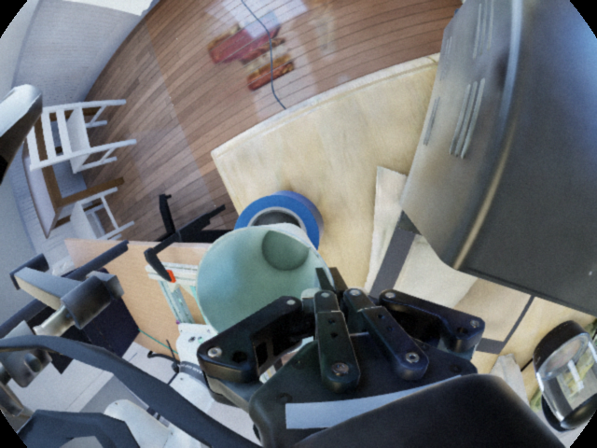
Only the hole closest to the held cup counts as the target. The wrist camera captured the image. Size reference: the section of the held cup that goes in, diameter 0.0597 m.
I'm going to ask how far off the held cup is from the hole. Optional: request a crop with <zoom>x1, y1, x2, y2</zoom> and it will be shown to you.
<zoom>180, 170, 360, 350</zoom>
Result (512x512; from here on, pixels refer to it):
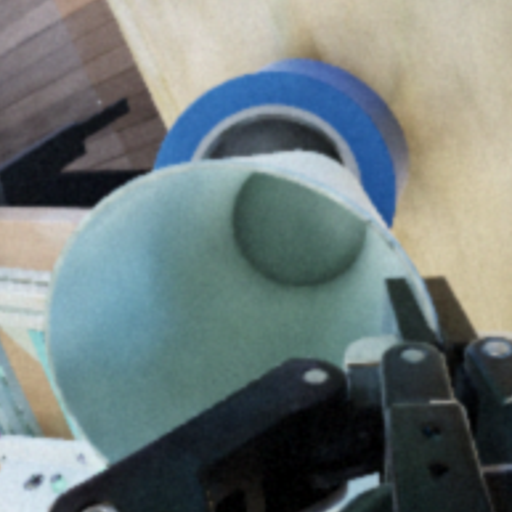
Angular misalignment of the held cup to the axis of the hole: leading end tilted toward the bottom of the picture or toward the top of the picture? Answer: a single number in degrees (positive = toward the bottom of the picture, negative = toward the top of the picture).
-14
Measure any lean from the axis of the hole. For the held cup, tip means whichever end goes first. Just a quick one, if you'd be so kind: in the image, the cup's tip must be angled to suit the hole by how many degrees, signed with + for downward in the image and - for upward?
+14°
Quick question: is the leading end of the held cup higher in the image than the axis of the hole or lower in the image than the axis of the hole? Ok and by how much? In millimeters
11 mm lower
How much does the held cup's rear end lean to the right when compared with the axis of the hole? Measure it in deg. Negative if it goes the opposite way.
-7
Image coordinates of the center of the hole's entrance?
(273, 193)
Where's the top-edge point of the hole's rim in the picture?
(273, 113)
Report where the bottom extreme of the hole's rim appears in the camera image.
(272, 273)
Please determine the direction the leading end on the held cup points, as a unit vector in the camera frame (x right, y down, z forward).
[0.06, -0.15, 0.99]
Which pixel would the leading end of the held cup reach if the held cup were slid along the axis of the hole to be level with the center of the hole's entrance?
(299, 220)
